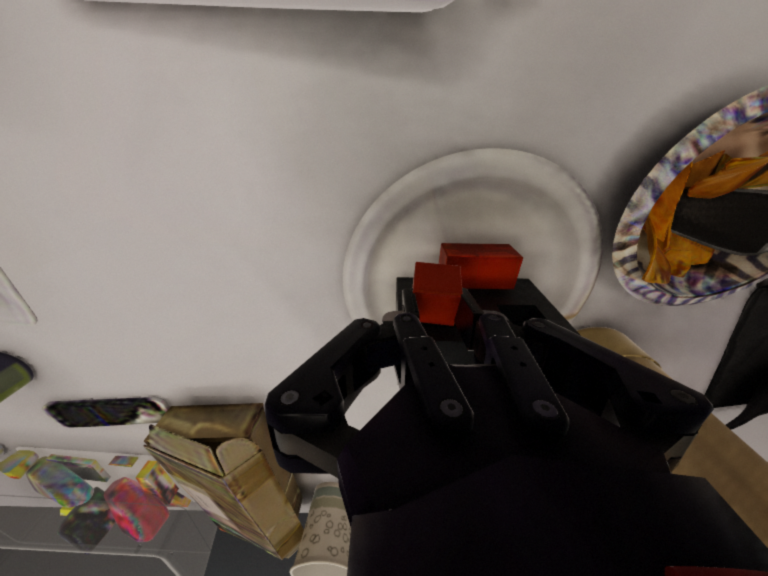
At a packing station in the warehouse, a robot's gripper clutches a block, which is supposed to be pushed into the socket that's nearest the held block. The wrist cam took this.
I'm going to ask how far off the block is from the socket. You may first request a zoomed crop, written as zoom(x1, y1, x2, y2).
zoom(350, 250, 480, 380)
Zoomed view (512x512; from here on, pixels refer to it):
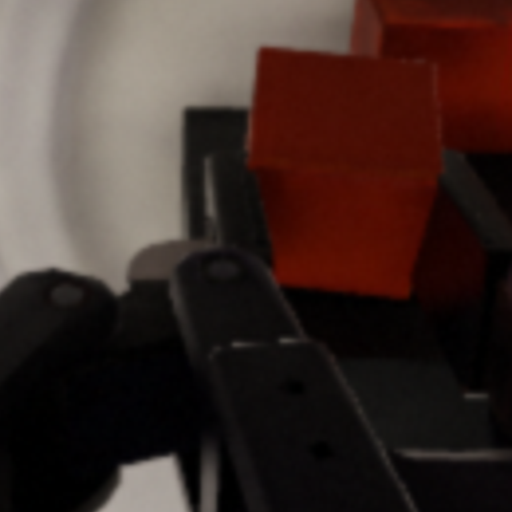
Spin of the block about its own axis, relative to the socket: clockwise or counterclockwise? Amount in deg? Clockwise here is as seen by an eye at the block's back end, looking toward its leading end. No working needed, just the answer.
Clockwise, 7°
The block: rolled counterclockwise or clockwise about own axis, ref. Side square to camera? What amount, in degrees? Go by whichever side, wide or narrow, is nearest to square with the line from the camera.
Counterclockwise, 8°
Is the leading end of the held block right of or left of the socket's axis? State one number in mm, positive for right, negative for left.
-7.2
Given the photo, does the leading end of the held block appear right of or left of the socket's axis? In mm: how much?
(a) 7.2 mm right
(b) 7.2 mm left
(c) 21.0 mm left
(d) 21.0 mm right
b
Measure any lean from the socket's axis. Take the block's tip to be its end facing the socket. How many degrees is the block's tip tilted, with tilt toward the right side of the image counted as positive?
-4°
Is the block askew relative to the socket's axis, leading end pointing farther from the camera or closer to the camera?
Farther
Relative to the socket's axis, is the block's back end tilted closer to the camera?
Yes
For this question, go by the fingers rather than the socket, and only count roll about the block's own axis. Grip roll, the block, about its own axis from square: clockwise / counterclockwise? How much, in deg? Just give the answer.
Clockwise, 7°
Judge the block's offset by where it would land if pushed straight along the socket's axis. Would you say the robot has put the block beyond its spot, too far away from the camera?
No
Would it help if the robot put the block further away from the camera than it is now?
Yes
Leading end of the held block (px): (322, 227)
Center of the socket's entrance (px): (359, 256)
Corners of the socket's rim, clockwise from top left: (271, 211), (423, 213), (459, 306), (287, 304)
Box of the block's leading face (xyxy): [233, 161, 409, 301]
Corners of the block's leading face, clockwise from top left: (244, 161), (402, 177), (409, 301), (233, 281)
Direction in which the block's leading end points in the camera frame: [0.00, 0.69, 0.72]
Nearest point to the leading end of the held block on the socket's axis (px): (366, 205)
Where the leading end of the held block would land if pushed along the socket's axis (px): (316, 279)
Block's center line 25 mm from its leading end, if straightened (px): (336, 100)
